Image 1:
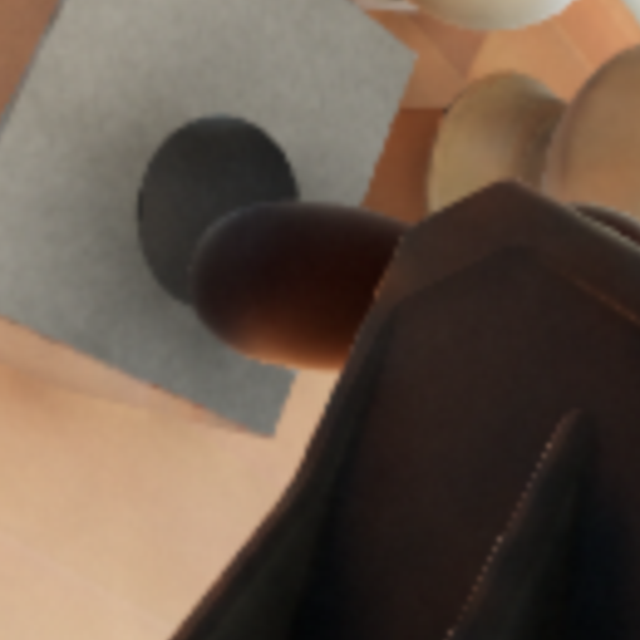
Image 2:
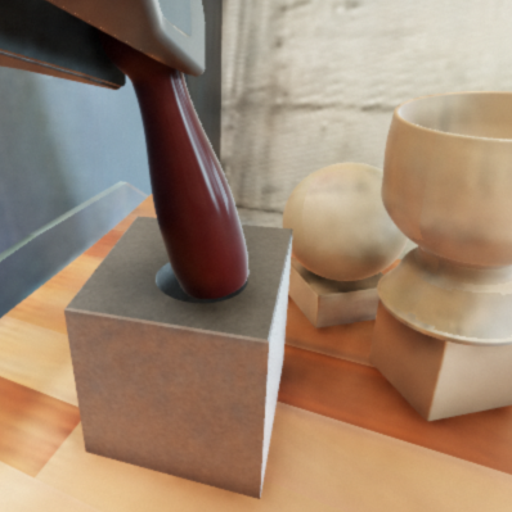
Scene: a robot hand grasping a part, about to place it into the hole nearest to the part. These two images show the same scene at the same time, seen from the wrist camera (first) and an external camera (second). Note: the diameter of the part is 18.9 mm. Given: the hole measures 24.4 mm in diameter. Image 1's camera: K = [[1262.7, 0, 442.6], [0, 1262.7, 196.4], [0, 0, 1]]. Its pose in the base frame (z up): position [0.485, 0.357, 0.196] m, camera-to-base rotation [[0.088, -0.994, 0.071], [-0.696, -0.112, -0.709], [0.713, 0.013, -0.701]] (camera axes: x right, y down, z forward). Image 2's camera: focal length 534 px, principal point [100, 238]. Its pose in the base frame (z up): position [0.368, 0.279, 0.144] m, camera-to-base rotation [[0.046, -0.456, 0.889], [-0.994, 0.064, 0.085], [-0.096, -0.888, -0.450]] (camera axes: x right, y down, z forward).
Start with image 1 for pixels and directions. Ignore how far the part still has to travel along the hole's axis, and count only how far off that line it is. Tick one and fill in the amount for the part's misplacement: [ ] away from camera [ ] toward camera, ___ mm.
Away from camera, 2 mm
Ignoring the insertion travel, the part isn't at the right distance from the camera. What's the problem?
It's too far from the camera.
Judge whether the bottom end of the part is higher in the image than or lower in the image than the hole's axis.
Lower
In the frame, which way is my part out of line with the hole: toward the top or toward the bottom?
bottom
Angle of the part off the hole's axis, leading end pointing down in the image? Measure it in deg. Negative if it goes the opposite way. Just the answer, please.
0
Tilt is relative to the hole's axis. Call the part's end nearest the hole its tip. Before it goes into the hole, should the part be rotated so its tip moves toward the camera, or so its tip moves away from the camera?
It should be rotated so its tip moves toward the camera.
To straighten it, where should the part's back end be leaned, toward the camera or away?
It should be leaned away from the camera.
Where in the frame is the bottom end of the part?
[251, 278]
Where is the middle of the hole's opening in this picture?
[222, 213]
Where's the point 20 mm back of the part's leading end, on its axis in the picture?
[325, 287]
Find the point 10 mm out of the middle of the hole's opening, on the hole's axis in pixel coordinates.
[272, 215]
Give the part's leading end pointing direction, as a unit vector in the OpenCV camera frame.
[-0.53, 0.01, 0.85]
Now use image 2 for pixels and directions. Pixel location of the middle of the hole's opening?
[201, 277]
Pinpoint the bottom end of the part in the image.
[215, 280]
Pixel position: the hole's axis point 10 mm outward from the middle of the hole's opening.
[200, 245]
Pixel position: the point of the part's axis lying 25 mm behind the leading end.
[190, 193]
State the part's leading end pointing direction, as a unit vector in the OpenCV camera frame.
[0.32, 0.85, 0.42]
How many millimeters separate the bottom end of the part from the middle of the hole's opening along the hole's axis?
4 mm
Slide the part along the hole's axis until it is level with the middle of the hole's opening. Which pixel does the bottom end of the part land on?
[215, 292]
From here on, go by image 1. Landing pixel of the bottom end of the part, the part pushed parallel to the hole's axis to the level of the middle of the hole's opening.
[233, 277]
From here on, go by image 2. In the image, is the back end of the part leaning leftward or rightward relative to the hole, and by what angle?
Leftward, 13°
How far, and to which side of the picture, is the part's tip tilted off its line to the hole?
13° to the right
